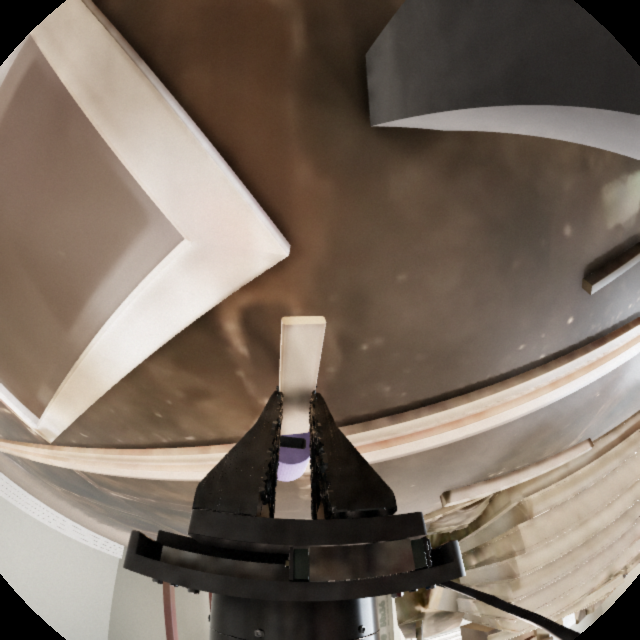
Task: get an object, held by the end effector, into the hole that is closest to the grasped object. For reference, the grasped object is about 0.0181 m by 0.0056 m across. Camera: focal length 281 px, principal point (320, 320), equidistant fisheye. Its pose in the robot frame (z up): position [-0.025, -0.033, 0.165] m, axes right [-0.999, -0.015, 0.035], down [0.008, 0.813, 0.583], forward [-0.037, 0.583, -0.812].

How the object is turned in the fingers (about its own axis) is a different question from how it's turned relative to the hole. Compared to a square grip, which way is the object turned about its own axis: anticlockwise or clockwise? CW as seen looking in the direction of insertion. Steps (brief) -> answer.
Across its leading end, its midline runs from (278, 431) to (308, 428)
Square in the fingers, that would run from (278, 429) to (308, 430)
So it's rolled about 11° anticlockwise
Answer: anticlockwise

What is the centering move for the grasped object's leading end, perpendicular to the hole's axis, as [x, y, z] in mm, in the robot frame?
[-0.1, 0.0, -2.8]

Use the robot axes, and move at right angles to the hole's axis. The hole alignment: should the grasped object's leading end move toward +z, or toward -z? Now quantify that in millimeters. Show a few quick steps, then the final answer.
Move to the right ≈ -0.4 mm, along [-0.97, 0.18, 0.18]
Move away from the viewer ≈ 2.8 mm, along [-0.18, 0.03, -0.98]
z: -0.4 × 0.18 + 2.8 × -0.98 = -2.8 mm
Answer: -z, 2.8 mm

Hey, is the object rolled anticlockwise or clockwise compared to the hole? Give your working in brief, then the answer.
Across its leading end, its midline runs from (278, 431) to (308, 428)
Matched to the hole, that would run from (278, 429) to (308, 431)
So it's rolled about 11° anticlockwise
Answer: anticlockwise

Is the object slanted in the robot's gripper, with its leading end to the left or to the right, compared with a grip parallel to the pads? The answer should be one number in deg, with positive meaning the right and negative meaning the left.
-1

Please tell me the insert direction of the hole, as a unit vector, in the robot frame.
[0.19, 0.98, 0.00]

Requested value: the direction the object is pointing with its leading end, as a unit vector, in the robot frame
[0.10, 0.99, 0.02]

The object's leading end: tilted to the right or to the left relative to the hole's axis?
right

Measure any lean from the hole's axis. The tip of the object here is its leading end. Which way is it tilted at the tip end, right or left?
right

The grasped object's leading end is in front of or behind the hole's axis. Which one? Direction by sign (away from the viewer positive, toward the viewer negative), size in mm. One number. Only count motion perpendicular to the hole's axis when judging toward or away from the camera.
-2.8

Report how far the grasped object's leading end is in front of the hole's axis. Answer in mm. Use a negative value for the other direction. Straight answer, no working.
+2.8
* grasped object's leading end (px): (293, 430)
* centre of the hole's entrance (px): (289, 442)
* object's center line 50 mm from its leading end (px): (298, 373)
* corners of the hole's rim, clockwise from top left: (274, 435), (304, 438), (304, 448), (273, 445)
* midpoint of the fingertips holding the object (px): (296, 396)
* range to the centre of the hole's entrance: 19.3 cm
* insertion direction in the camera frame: [-0.20, 0.80, 0.57]
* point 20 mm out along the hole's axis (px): (293, 426)
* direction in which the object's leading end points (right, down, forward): [-0.12, 0.82, 0.56]
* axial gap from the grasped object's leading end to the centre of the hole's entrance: 20.5 mm
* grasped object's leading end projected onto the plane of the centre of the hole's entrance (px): (289, 445)
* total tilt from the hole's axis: 5°
